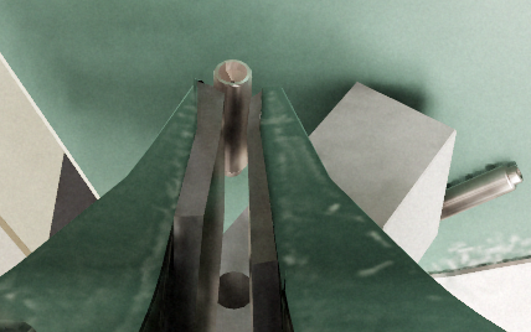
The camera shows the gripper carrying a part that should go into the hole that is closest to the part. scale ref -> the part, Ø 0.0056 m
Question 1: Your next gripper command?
Shift the part 9 mm to the near side. Then guide it straight in.
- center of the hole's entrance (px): (233, 290)
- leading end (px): (230, 168)
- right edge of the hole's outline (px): (255, 289)
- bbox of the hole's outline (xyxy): [212, 271, 254, 308]
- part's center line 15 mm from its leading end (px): (232, 101)
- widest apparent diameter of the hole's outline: 42 px
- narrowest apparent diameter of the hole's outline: 37 px
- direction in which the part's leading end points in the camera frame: [-0.01, 0.79, 0.61]
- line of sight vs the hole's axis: 33 degrees
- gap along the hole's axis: 19 mm
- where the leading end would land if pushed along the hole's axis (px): (232, 242)
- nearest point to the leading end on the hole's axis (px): (232, 216)
